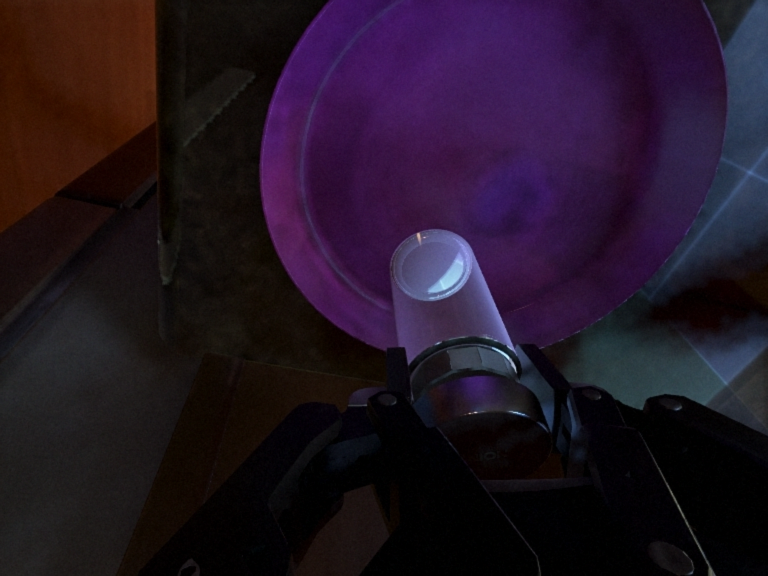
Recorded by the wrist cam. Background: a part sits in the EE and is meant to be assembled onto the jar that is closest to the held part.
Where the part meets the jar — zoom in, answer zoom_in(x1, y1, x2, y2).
zoom_in(330, 310, 540, 520)
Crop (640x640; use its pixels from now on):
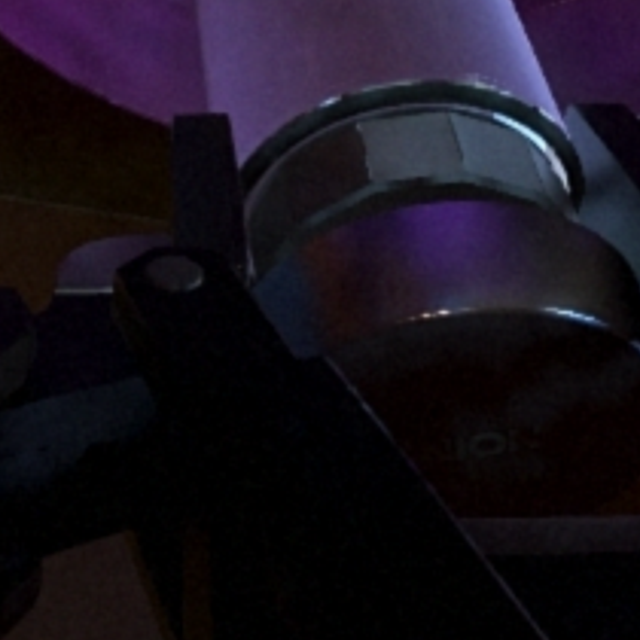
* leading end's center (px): (434, 336)
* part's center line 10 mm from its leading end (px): (453, 421)
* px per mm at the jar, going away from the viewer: 5.7
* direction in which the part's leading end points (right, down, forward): [-0.03, -0.61, 0.79]
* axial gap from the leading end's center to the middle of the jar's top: 8 mm
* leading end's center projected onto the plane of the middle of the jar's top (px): (418, 277)
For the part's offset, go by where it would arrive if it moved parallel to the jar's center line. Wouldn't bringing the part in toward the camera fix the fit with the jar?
No
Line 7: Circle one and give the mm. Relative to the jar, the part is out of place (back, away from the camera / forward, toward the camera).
Forward, toward the camera, 2 mm
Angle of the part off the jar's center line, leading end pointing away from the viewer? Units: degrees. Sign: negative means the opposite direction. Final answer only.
-2
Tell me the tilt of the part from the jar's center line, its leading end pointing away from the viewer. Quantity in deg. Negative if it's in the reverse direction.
-2
